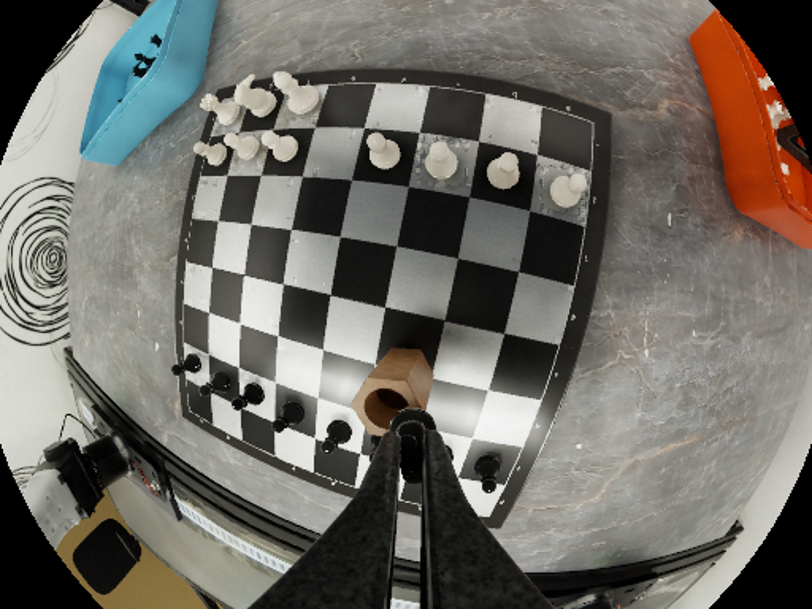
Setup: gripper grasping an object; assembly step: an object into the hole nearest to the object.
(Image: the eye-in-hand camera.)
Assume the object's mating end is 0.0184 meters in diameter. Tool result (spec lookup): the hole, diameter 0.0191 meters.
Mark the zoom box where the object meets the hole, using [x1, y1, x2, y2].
[310, 300, 500, 490]
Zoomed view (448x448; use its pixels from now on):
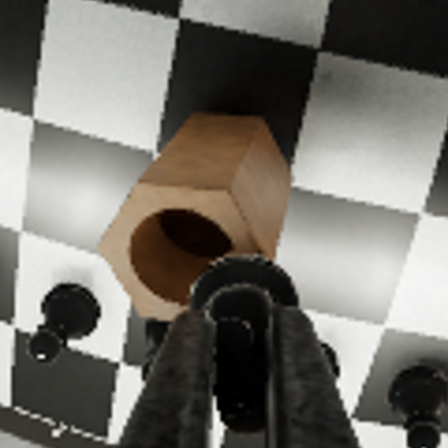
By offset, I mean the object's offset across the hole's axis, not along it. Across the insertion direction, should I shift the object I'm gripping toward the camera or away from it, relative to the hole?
I should shift it toward the camera.
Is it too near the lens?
No
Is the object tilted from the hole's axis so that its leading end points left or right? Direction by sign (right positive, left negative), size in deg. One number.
-7
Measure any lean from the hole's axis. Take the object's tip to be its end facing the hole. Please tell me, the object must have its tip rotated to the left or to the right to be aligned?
To the right.
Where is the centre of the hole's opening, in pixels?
[181, 258]
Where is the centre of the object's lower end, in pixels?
[244, 295]
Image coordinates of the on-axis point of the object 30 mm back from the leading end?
[240, 408]
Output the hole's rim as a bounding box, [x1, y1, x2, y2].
[128, 208, 236, 305]
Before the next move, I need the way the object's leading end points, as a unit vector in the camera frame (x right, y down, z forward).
[0.04, -0.14, 0.99]
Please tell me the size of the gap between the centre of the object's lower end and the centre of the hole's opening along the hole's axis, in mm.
1.5 mm
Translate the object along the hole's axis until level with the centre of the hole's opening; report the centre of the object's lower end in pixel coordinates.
[245, 291]
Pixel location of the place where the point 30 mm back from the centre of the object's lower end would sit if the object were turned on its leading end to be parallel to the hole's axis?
[210, 404]
